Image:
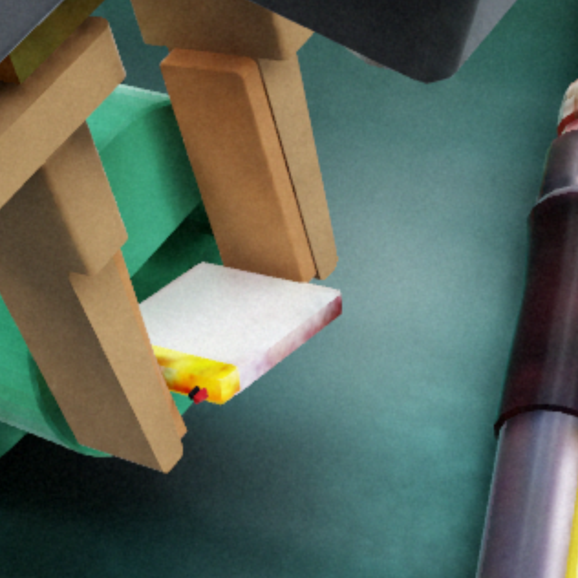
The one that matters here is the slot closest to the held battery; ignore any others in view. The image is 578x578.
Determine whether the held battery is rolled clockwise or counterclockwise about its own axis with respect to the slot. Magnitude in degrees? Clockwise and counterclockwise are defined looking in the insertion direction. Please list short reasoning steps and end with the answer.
Across its leading end, its midline runs from (139, 297) to (140, 325)
Matched to the slot, that would run from (136, 300) to (143, 322)
So it's rolled about 17° clockwise
Answer: Clockwise, 17°

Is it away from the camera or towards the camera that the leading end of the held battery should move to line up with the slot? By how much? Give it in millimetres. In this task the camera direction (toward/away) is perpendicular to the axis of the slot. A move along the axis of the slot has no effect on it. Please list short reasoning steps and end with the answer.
Leading end at (139, 311), slot at (151, 282)
Gap along the axis ≈ 0.5 mm
Pushed straight in, it lands at (136, 310)
Its miss has a component of 5.5 px towards the camera
Scale that way ≈ 4.25 px/mm
Offset = 5.5 / 4.25 = 1.3 mm
Answer: Away, 1.3 mm

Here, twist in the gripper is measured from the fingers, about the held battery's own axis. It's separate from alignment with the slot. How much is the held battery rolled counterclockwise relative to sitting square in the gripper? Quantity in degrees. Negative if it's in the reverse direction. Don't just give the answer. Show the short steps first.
Across its leading end, its midline runs from (139, 297) to (140, 325)
Square in the fingers, that would run from (136, 300) to (143, 322)
So it's rolled about 17° clockwise
Answer: -17

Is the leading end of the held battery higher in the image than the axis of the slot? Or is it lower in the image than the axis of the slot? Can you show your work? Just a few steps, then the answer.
Leading end at (139, 311), slot at (151, 282)
Gap along the axis ≈ 0.5 mm
Pushed straight in, it lands at (136, 310)
Its miss has a component of 31.0 px down in the image
Scale that way ≈ 7.63 px/mm
Offset = 31.0 / 7.63 = 4.1 mm
Answer: Lower

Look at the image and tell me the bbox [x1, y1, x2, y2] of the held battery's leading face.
[73, 256, 200, 370]

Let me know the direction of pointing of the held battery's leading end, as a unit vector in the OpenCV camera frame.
[-0.70, -0.26, 0.67]

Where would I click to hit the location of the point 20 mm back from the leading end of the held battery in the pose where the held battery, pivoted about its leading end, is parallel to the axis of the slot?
(270, 353)

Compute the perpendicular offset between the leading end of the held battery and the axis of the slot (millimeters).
4.3 mm
